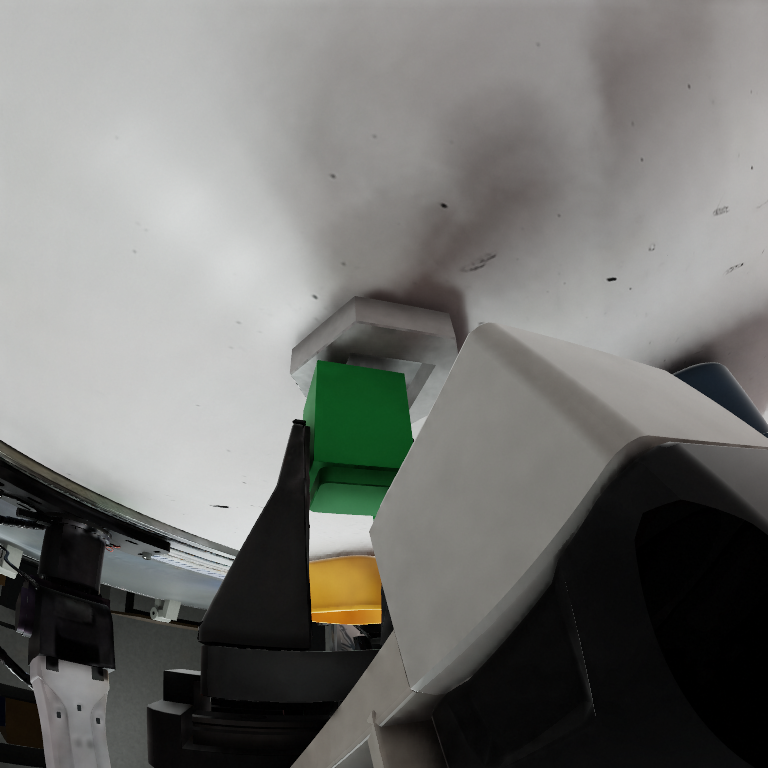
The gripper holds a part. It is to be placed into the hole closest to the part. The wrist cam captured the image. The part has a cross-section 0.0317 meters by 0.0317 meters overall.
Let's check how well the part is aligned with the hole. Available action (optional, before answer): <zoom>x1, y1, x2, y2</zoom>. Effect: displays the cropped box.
<zoom>220, 300, 510, 590</zoom>
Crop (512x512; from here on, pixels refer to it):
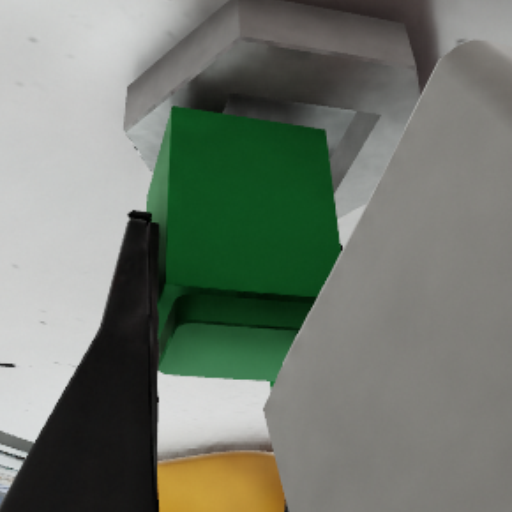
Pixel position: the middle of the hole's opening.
x=285, y=152
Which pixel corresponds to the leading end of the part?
x=231, y=164
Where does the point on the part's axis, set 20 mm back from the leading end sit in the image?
x=233, y=245
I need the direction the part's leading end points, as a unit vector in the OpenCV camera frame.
[-0.07, -0.79, 0.61]
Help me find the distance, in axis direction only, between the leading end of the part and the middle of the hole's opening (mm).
6
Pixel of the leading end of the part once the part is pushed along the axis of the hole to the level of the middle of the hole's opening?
x=230, y=143
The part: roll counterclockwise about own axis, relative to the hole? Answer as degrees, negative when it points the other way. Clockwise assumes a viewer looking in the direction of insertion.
-1.3
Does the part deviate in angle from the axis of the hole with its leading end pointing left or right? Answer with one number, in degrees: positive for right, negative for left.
0.5
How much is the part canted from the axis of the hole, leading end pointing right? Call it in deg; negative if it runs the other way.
0.5
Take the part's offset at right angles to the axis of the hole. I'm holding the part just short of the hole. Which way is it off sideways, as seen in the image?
Left.
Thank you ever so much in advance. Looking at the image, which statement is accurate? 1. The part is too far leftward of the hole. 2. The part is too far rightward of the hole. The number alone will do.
1
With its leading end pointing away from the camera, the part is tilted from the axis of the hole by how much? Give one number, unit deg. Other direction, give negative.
-0.1
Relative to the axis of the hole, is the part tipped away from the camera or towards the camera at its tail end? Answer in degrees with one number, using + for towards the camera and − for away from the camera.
-0.1
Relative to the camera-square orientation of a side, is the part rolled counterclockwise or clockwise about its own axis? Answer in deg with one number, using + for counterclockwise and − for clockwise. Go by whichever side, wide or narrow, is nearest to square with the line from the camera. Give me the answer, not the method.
-15.0
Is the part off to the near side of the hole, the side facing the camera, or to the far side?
near
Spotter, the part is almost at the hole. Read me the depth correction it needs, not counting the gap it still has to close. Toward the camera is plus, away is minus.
-4 mm
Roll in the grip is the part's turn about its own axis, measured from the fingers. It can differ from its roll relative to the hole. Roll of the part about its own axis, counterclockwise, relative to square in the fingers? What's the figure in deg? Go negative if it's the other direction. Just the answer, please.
0.2
